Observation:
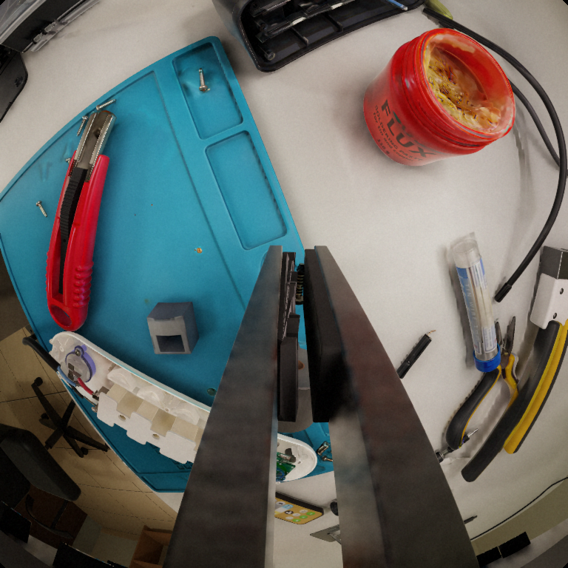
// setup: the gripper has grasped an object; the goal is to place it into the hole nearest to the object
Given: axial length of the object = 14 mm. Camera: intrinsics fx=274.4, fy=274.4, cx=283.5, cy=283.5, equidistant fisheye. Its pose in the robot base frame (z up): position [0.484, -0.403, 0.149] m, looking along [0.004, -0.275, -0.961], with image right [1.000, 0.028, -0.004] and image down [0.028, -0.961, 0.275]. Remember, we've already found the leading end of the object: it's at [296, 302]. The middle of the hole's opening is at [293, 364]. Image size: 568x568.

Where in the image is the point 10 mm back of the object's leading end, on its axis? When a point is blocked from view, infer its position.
[301, 274]
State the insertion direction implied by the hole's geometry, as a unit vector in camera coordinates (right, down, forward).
[-0.20, 0.94, 0.27]
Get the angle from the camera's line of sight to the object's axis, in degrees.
59°
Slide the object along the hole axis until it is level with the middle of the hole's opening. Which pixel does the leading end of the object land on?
[284, 356]
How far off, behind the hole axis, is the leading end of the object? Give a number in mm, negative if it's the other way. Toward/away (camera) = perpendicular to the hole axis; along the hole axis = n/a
3.2
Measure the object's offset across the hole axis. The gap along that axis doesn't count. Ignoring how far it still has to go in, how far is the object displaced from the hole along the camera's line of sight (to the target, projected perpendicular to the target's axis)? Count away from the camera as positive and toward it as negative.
+3.2 mm
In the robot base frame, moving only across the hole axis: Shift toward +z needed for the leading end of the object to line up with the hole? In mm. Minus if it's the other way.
3.7
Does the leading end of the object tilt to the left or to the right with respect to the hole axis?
Right
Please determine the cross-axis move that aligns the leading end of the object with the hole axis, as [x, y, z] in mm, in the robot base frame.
[3.4, -0.6, 3.7]
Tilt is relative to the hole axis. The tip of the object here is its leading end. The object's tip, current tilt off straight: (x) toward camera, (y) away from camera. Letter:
y
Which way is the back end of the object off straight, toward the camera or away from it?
Toward the camera, by 12°.
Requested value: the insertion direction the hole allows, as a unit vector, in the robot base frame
[-0.17, -0.98, 0.00]
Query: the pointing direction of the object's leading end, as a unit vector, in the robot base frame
[-0.08, -0.98, -0.20]
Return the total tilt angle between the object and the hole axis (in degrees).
13°
